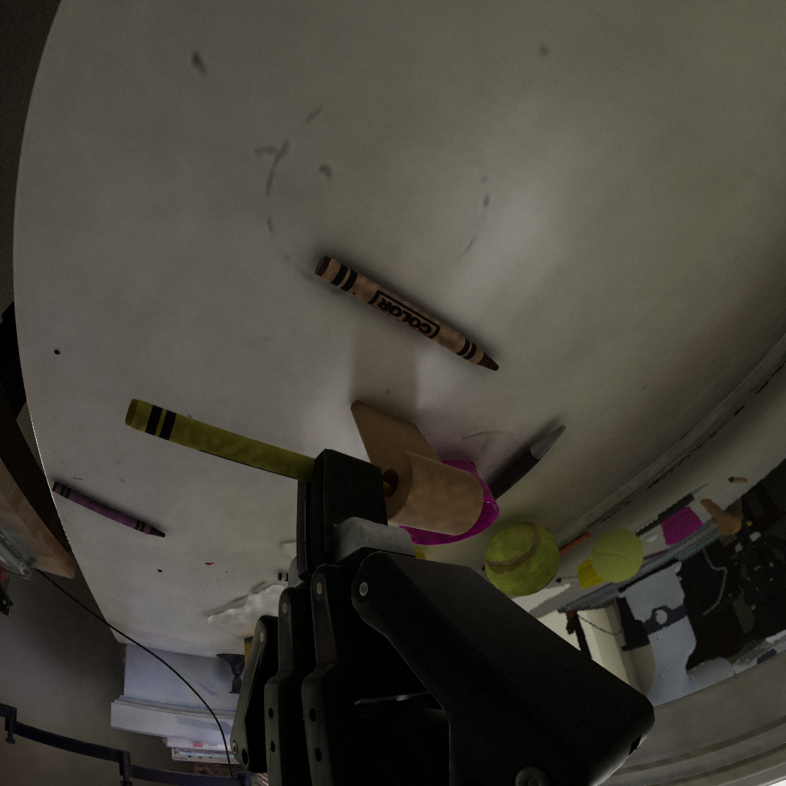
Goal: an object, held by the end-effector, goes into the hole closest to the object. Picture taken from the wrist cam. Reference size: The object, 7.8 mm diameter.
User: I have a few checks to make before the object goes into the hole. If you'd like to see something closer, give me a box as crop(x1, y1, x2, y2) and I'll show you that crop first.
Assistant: crop(360, 430, 460, 530)
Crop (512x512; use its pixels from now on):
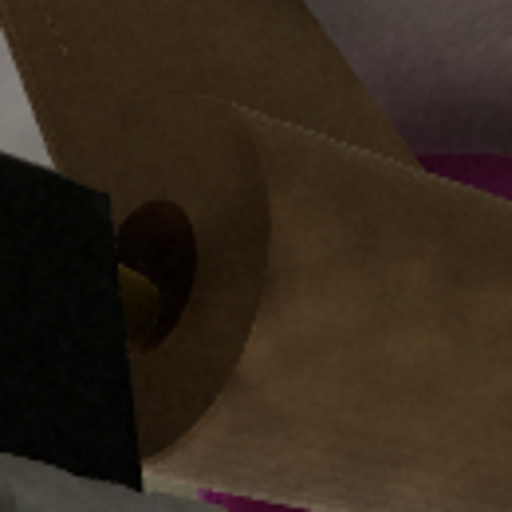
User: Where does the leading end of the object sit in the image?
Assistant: [145, 312]
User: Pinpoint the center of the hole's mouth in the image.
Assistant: [144, 277]
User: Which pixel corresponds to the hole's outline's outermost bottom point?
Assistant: [122, 355]
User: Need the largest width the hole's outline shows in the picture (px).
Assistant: 162 px
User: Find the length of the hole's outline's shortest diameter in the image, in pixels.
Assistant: 93 px
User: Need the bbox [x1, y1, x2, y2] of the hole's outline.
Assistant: [95, 198, 196, 357]
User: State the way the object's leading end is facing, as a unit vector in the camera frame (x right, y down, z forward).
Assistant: [0.78, 0.33, 0.53]
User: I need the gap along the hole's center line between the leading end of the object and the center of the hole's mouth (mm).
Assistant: 1.0 mm
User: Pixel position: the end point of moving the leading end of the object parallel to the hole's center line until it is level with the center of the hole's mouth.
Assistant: [156, 316]
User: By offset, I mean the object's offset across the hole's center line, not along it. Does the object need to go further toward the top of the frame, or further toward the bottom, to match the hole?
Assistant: Further toward the top
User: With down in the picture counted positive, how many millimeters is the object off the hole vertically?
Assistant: 2.3 mm
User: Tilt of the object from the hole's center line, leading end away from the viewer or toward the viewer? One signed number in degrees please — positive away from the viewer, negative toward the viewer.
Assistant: 1.1
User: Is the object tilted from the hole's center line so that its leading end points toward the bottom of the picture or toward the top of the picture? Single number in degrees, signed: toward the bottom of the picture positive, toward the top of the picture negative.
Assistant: -1.3
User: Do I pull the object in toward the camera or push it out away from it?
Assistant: Push it out away from the camera, 2.7 mm.
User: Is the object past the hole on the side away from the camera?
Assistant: No
